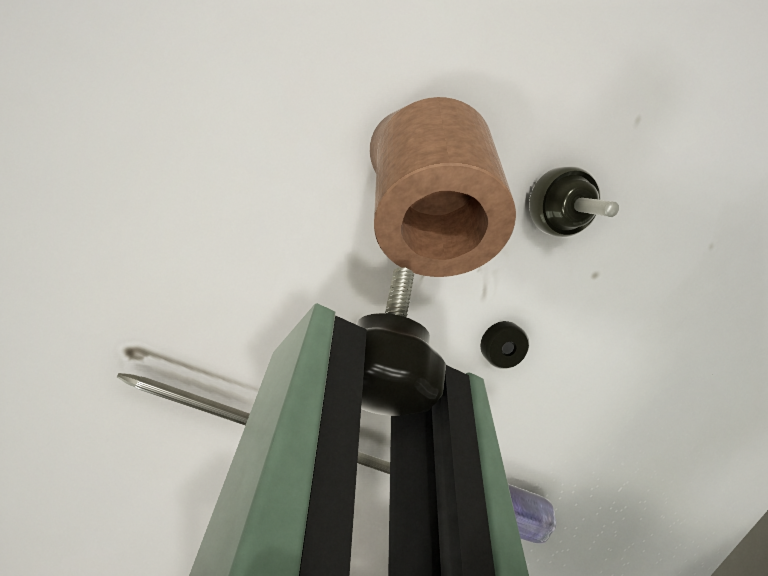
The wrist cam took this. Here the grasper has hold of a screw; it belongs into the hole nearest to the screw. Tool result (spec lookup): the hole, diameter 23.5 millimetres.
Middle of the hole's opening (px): [444, 227]
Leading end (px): [403, 273]
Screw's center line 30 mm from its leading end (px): [383, 382]
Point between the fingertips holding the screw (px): [379, 375]
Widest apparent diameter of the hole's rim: 88 px
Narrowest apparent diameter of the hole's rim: 68 px
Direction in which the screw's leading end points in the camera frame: [0.17, -0.83, 0.53]
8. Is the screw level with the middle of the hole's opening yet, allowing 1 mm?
No
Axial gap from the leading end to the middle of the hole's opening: 12.6 mm
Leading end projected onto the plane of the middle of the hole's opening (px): [402, 242]
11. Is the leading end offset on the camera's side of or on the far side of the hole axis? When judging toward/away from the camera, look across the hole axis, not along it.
Far side
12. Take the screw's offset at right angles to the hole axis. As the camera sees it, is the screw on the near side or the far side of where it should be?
the far side
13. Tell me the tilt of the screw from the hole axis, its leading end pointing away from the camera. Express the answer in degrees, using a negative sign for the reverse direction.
-10.6
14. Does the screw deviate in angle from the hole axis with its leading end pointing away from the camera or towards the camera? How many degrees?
Towards, 10.6°
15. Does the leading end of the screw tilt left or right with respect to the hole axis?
Right
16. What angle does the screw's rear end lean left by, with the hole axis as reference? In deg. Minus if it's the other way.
10.7
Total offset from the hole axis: 12.4 mm
